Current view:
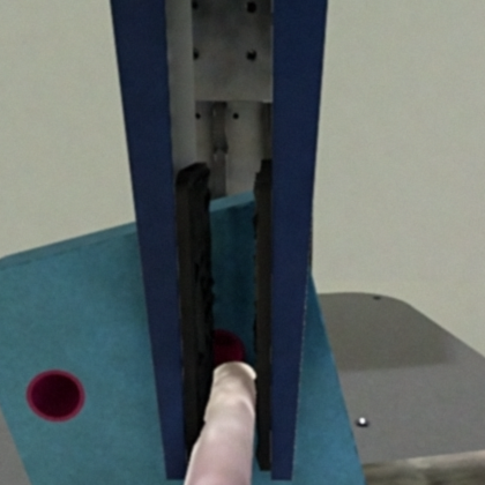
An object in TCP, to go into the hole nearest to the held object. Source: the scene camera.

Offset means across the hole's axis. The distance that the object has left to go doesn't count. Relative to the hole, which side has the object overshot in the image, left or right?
Right
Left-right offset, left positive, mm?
-5 mm
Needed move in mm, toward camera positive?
3 mm
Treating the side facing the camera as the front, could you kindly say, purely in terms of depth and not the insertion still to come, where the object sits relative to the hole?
Behind it
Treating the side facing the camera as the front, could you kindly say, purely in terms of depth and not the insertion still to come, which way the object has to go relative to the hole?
Toward the front
